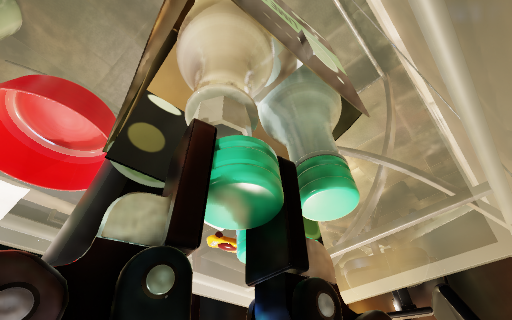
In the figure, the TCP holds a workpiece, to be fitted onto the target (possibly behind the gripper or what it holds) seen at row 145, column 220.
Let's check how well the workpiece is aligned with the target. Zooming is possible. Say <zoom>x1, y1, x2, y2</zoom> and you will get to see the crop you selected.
<zoom>130, 50, 300, 220</zoom>
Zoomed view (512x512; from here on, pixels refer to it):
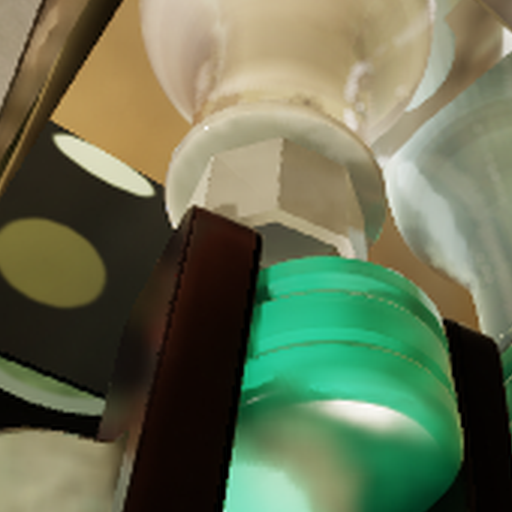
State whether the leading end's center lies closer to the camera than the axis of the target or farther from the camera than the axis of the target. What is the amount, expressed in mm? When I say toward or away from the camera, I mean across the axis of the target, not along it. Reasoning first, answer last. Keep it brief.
Leading end at [326, 347], target at [272, 288]
Gap along the axis ≈ 3.8 mm
Pushed straight on, it lands at [326, 322]
Its miss has a component of 32.2 px farther from the camera
Scale that way ≈ 6.8 px/mm
Offset = 32.2 / 6.8 = 4.7 mm
Final answer: farther, 4.7 mm
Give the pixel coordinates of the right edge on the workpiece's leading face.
[443, 349]
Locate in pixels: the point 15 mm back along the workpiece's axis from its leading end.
[328, 462]
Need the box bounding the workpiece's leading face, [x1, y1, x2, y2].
[204, 253, 444, 423]
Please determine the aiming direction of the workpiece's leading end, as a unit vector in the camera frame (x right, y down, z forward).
[-0.06, -0.70, 0.72]
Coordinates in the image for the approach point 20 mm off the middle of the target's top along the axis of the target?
[261, 441]
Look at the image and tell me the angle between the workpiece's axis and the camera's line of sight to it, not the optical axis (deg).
45 degrees
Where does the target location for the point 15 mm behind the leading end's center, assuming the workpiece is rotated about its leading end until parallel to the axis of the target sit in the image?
[326, 463]
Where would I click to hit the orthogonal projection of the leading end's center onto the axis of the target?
[270, 313]
